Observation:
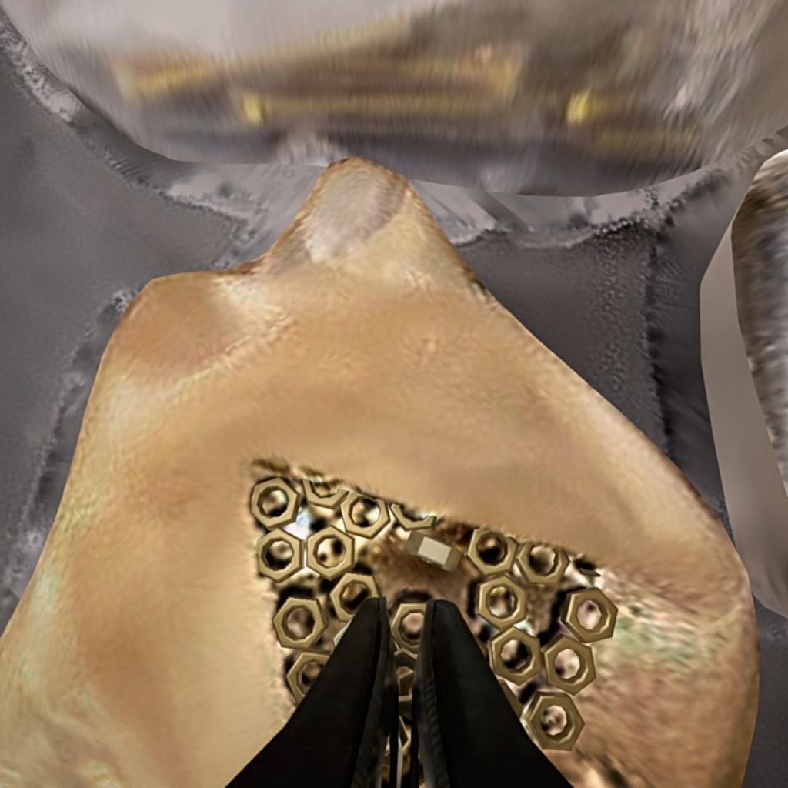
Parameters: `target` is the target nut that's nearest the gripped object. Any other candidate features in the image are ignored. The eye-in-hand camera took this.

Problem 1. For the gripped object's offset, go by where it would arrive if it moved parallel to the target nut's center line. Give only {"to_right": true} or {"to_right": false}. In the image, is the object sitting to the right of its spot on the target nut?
{"to_right": true}
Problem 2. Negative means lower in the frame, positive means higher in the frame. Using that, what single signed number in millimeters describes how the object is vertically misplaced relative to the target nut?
+9.0 mm
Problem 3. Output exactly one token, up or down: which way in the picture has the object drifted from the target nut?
up
